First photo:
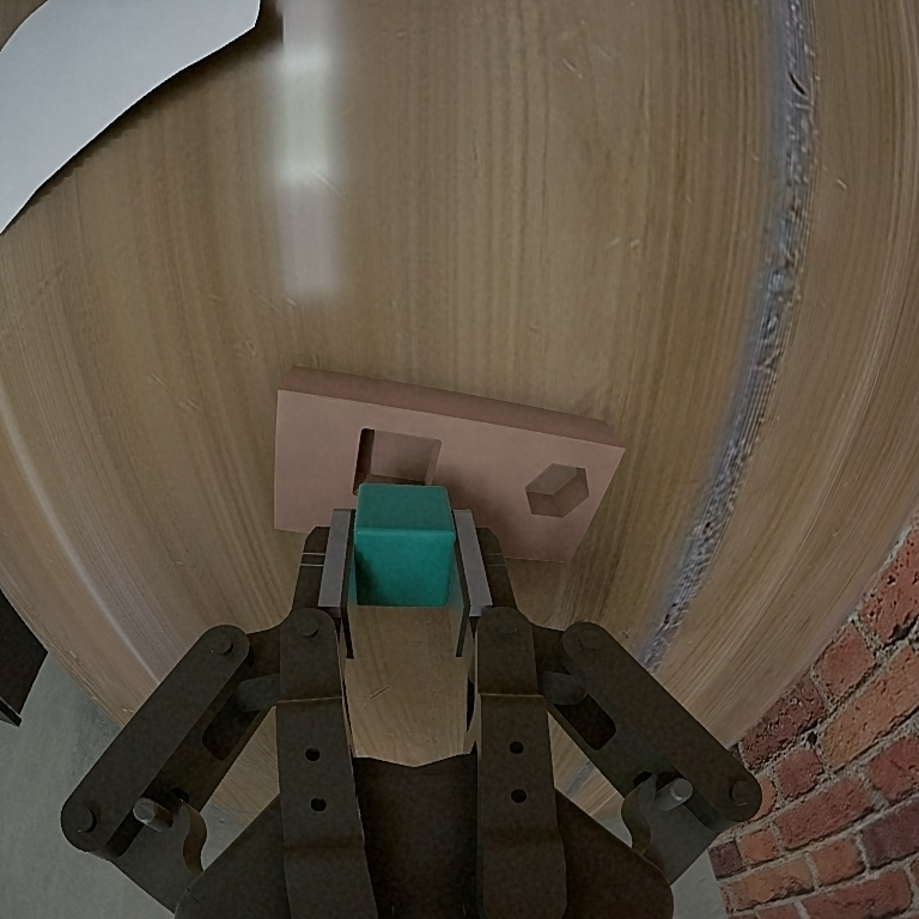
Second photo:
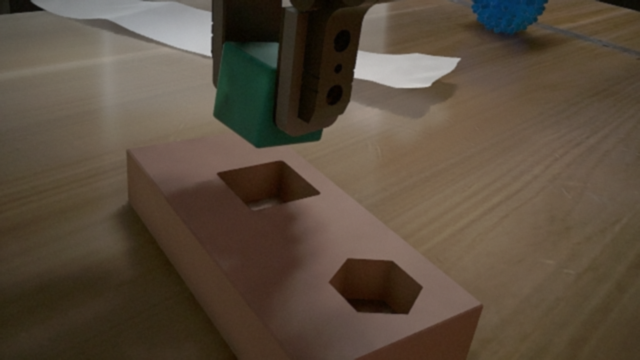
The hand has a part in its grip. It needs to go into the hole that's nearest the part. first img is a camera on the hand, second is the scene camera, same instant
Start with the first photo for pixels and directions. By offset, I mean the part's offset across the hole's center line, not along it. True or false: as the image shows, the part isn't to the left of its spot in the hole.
True
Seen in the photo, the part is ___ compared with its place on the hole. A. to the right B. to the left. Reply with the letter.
A
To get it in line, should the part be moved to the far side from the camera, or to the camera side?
To the camera side, 5 mm.
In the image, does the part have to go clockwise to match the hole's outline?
Yes.
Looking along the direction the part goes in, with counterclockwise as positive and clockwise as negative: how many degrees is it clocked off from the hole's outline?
6°
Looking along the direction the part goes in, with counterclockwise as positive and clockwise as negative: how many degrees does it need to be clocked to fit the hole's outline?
-6°
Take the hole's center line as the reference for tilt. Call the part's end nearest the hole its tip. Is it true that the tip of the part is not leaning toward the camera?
Yes
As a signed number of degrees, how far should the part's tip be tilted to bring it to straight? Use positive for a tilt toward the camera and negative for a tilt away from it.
+7°
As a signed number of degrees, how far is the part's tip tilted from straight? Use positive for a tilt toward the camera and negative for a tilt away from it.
-7°
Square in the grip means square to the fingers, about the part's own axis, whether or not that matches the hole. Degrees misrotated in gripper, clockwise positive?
+2°
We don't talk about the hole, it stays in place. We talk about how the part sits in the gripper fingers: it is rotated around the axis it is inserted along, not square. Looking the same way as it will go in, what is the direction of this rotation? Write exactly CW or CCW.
CW
